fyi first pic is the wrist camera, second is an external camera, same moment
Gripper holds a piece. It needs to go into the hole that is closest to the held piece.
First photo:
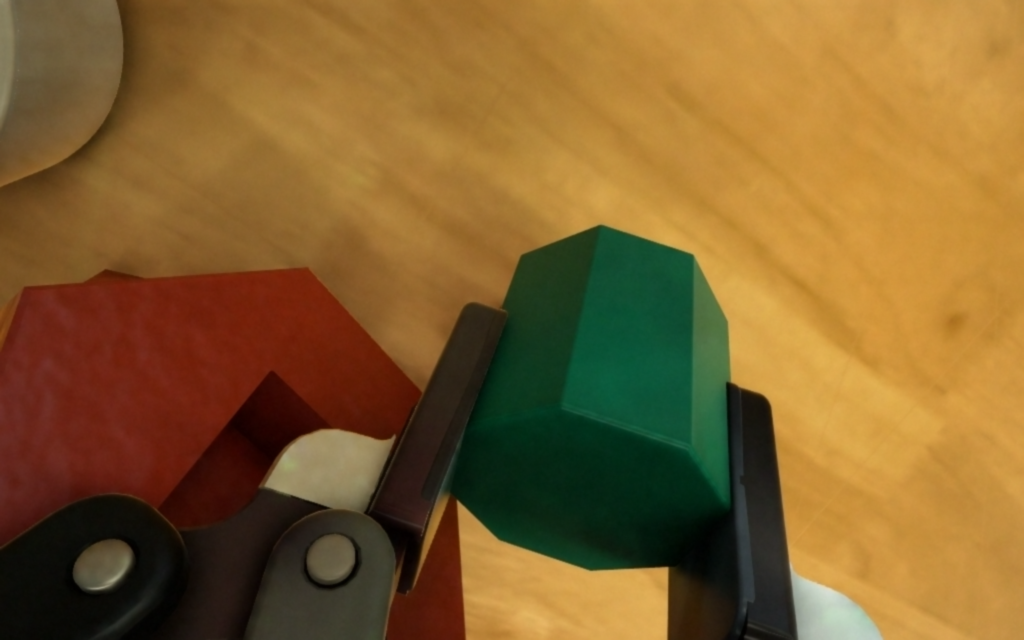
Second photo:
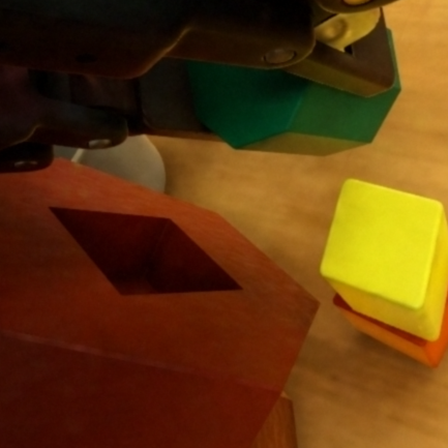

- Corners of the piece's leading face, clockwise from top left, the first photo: [498, 309], [546, 372], [502, 546], [434, 480]
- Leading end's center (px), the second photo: [264, 138]
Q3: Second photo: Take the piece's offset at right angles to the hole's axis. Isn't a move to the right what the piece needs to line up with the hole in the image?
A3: No
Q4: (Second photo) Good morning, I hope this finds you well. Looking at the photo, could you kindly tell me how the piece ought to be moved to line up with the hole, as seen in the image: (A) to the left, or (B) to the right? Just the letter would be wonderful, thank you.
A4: A
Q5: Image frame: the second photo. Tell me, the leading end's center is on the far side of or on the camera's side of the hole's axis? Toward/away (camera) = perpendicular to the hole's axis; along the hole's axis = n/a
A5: Far side
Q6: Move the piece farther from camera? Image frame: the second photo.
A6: No
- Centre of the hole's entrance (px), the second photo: [150, 249]
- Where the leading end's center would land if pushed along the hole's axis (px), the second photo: [203, 264]
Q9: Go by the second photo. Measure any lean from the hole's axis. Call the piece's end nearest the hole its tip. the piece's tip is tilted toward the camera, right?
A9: no
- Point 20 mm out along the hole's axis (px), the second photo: [179, 184]
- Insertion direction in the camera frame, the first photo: [-0.80, 0.37, 0.47]
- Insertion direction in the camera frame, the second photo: [-0.46, 0.84, 0.29]
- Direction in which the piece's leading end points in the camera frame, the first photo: [-0.82, 0.26, 0.51]
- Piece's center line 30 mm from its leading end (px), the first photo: [664, 382]
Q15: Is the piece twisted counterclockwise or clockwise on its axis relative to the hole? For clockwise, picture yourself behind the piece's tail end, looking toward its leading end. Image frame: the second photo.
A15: Counterclockwise
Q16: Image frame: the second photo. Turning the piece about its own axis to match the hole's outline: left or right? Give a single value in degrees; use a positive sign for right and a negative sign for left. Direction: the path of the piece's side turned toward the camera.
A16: -5
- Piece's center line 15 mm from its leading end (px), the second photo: [289, 85]
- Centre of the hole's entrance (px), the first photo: [292, 511]
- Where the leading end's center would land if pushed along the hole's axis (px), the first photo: [348, 473]
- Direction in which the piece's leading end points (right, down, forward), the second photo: [-0.45, 0.80, 0.40]
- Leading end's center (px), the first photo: [500, 417]
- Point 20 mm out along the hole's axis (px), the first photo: [367, 484]
